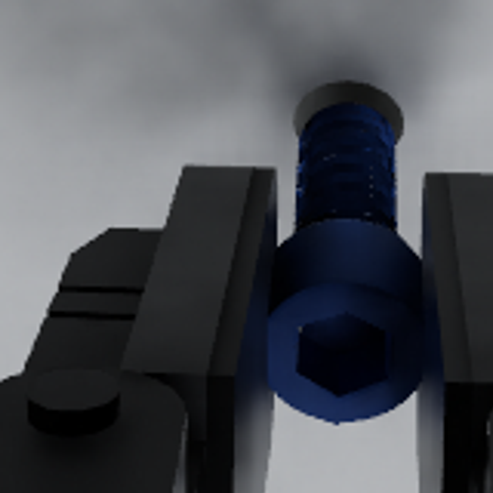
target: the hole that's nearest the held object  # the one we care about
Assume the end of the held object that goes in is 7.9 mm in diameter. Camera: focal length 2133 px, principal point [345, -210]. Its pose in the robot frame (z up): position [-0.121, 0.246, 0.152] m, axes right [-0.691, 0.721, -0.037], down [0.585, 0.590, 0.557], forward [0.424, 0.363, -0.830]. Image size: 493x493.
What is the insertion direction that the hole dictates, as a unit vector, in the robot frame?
[0.00, 0.00, -1.00]
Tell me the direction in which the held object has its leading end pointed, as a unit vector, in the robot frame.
[0.15, 0.11, -0.98]
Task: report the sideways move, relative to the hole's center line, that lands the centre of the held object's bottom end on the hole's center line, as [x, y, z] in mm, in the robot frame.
[-0.1, 0.0, 0.0]
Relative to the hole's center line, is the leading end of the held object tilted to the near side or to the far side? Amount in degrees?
11° to the far side
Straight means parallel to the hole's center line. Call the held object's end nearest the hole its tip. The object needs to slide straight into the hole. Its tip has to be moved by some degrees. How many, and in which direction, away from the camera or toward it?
11 degrees, toward the camera.
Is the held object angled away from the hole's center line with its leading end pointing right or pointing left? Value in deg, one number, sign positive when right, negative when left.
-1
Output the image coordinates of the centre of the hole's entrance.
[348, 123]
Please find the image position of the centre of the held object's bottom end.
[347, 140]
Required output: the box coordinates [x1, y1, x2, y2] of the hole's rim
[294, 82, 402, 163]
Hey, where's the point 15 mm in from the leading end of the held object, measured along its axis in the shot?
[345, 247]
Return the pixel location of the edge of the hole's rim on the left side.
[294, 120]
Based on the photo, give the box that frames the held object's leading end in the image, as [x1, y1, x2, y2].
[298, 98, 395, 181]
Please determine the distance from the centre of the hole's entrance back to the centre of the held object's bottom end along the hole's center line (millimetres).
1.9
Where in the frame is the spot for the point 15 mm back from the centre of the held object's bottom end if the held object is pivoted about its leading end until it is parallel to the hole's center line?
[340, 276]
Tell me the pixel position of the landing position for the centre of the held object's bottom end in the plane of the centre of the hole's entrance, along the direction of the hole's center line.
[348, 124]
